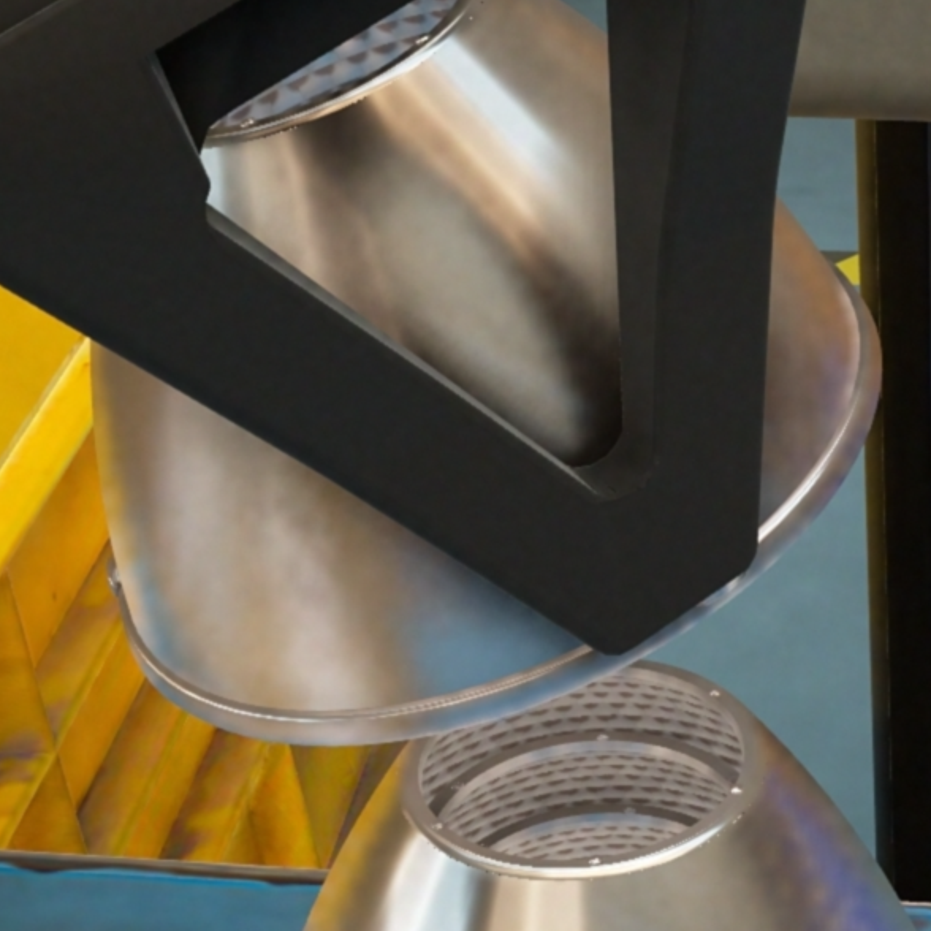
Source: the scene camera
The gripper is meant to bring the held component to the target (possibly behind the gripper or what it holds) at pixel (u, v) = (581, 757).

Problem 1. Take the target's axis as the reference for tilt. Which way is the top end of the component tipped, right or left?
It's tipped left.
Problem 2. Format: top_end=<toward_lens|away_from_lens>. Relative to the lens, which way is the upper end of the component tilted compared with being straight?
top_end=toward_lens
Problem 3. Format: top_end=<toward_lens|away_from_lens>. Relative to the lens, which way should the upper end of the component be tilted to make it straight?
top_end=away_from_lens
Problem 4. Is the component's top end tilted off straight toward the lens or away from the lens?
Toward the lens, 4 degrees.
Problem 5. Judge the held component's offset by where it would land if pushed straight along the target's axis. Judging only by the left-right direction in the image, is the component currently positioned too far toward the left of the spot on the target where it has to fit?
Yes
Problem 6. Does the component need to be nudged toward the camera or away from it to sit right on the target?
Toward it
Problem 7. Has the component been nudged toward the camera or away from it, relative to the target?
Away from it
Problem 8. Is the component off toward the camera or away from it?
away
